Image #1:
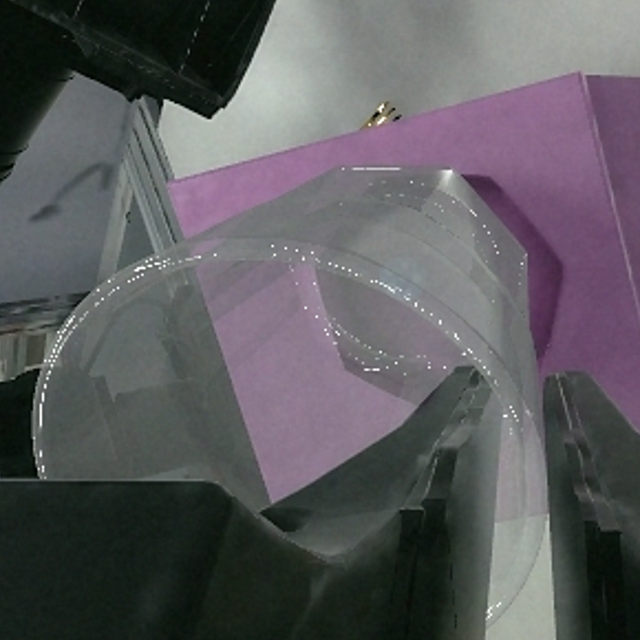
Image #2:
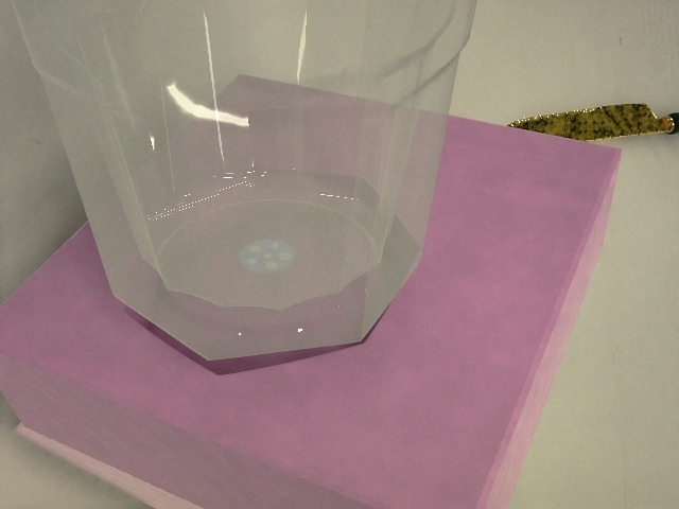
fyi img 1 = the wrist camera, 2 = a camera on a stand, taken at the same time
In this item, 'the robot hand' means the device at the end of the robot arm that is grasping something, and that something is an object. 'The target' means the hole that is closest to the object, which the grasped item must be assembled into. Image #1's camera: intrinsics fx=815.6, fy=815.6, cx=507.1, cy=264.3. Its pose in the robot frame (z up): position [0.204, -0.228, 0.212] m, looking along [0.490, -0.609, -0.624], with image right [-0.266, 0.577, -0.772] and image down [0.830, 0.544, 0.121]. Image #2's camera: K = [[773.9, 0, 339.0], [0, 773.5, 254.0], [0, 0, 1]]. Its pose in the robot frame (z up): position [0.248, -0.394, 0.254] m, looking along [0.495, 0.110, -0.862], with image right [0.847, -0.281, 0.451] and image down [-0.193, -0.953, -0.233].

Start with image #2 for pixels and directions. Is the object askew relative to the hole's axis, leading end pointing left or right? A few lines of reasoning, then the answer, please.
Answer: Leading end at x=267, y=260
50 mm back along its center line: x=254, y=39
If it were straight, that would be at x=224, y=58
The difference has a component of 33.8 px right
At about 5.61 px/mm, that's 33.8 / 5.61 = 6.0 mm
Its tail end leans asin(6.0 / 50) = 7° that way, so its leading end points left
Answer: Left

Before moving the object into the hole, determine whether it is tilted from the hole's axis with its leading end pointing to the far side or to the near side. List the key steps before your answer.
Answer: Leading end at x=267, y=260
50 mm back along its center line: x=254, y=39
If it were straight, that would be at x=224, y=58
The difference has a component of 17.0 px to the far side
At about 2.76 px/mm, that's 17.0 / 2.76 = 6.2 mm
Its tail end leans asin(6.2 / 50) = 7° that way, so its leading end points to the near side
Answer: Near side

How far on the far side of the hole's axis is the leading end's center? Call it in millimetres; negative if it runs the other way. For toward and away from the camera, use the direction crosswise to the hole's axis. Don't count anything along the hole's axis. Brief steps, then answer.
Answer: Image #2: leading end at x=267, y=260, hole at x=269, y=256
Image #1: leading end at x=404, y=276, hole at x=437, y=294
Let g be the gap along the axis, d the offset away from image #2's camera, and s the offset to the right in image #2
s ≈ -0.6 mm
In image #2 it looks -0.9 mm out along the axis: 0.73 g + 0.69 d = -0.9
In image #1 it looks -9.7 mm across the axis (right is positive): 1.0 d + 0.07 s = -9.7
Solving: g = 7.9 mm, d = -9.7 mm
Answer: -9.7
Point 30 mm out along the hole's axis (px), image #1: x=411, y=323
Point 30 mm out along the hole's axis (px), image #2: x=248, y=153
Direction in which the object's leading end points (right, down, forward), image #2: [-0.01, 0.81, 0.58]
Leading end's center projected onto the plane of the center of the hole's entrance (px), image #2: x=273, y=285
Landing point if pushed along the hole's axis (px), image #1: x=411, y=270

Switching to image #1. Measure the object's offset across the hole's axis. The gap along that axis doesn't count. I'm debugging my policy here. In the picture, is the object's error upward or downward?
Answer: Upward

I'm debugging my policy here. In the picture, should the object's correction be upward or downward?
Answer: Downward
